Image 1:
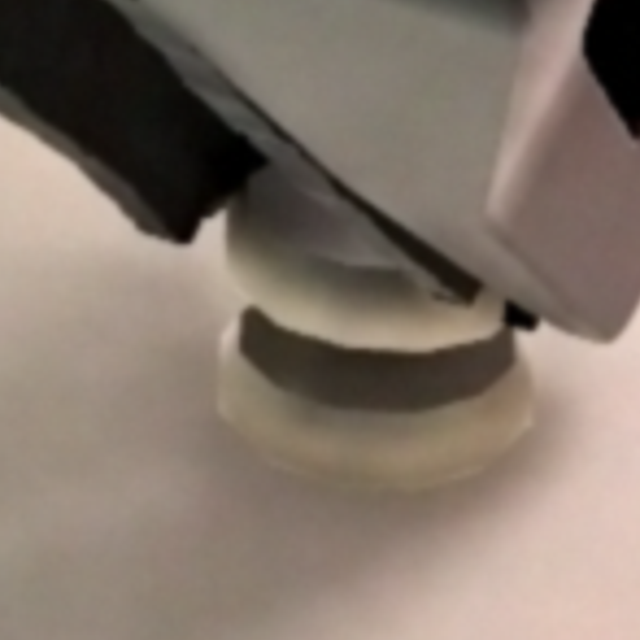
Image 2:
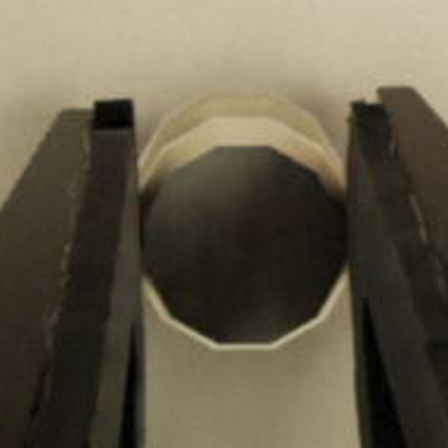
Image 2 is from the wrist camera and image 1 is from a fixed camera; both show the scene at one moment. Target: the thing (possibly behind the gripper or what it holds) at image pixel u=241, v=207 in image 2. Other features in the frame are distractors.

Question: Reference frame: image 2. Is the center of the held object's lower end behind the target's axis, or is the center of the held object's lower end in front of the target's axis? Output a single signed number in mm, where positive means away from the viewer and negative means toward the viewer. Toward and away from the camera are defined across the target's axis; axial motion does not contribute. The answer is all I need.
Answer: -0.2
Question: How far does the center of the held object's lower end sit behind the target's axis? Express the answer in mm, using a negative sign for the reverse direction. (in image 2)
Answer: -0.2
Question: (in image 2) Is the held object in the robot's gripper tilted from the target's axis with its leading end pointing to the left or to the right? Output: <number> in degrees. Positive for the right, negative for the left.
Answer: 0
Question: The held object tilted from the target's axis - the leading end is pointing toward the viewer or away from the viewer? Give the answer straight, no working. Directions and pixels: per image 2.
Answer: Away
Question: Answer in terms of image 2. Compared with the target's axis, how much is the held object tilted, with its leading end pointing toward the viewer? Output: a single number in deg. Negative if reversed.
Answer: -4
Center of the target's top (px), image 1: [378, 339]
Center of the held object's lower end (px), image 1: [381, 282]
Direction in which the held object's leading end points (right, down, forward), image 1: [-0.16, 0.84, 0.52]
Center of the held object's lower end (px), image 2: [242, 222]
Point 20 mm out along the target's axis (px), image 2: [252, 339]
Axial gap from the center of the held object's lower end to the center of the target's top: 3.3 mm
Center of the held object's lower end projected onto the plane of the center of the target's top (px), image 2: [240, 204]
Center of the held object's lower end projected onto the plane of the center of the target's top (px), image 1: [379, 337]
